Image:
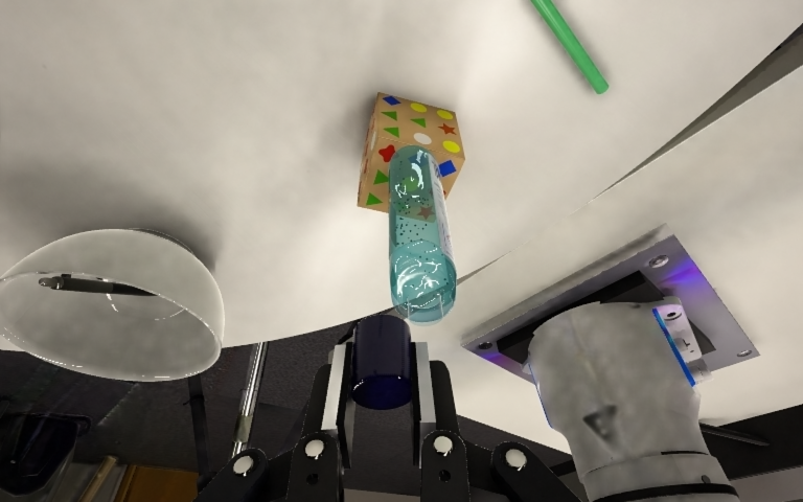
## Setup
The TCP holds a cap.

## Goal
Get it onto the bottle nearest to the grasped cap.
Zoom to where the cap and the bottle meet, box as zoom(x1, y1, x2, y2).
zoom(250, 210, 500, 460)
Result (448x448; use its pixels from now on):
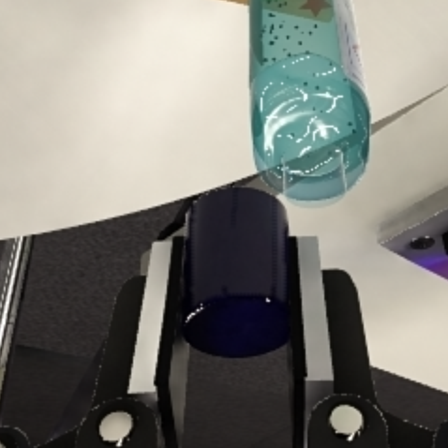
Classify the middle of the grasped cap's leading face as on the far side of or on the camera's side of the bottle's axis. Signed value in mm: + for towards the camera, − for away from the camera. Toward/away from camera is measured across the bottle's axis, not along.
9.3
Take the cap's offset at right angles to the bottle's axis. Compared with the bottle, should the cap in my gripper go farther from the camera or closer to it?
It should go farther from the camera.
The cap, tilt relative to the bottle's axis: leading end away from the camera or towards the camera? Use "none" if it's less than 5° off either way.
away
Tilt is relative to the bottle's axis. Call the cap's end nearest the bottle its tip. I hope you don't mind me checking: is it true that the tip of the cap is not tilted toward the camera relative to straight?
Yes
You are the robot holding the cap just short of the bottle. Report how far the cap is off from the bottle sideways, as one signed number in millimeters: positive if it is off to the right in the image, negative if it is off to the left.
-18.0 mm
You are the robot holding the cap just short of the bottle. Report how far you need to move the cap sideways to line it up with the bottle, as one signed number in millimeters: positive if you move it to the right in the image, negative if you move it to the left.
+18.0 mm
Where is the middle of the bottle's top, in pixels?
[310, 158]
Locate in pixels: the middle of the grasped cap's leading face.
[236, 219]
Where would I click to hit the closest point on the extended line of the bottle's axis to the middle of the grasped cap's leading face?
[318, 236]
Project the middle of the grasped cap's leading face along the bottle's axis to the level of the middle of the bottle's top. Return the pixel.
[236, 139]
